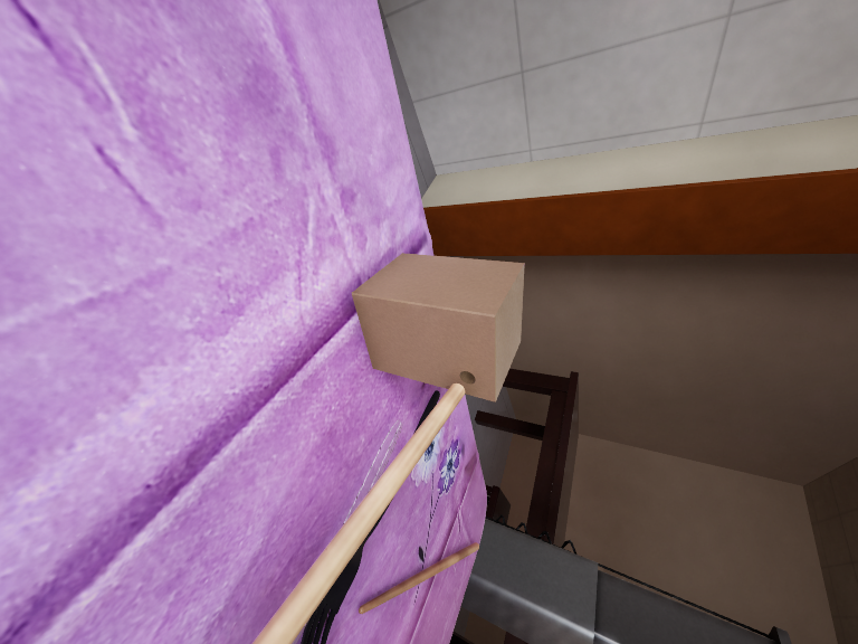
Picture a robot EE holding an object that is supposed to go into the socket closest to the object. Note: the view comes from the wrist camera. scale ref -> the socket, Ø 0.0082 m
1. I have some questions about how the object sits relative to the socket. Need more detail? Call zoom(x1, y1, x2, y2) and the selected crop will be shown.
zoom(390, 330, 510, 450)
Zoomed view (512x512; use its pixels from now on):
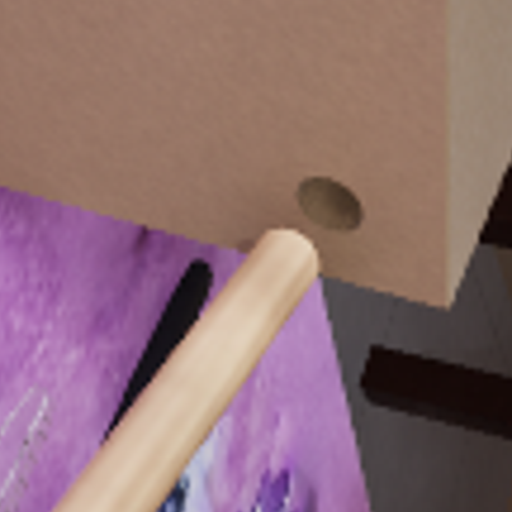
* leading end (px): [291, 254]
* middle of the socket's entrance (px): [329, 205]
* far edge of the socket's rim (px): [317, 225]
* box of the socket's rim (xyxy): [296, 177, 362, 232]
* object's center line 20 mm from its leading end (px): [213, 362]
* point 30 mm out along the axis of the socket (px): [221, 405]
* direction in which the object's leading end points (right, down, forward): [0.48, -0.40, 0.78]
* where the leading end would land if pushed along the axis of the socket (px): [305, 229]
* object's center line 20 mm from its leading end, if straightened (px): [220, 385]
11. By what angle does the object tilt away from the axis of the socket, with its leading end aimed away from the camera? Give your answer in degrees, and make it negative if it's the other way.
8
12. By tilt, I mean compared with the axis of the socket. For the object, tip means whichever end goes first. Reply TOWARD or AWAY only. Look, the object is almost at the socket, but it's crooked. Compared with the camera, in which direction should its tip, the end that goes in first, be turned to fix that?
TOWARD
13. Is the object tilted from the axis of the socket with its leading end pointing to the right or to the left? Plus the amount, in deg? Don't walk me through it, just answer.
5° right
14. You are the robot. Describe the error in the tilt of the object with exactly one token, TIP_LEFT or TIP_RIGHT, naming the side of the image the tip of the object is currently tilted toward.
TIP_RIGHT
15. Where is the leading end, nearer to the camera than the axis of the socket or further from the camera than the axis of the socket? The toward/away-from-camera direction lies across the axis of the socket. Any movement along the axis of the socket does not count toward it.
further
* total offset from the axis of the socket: 6 mm
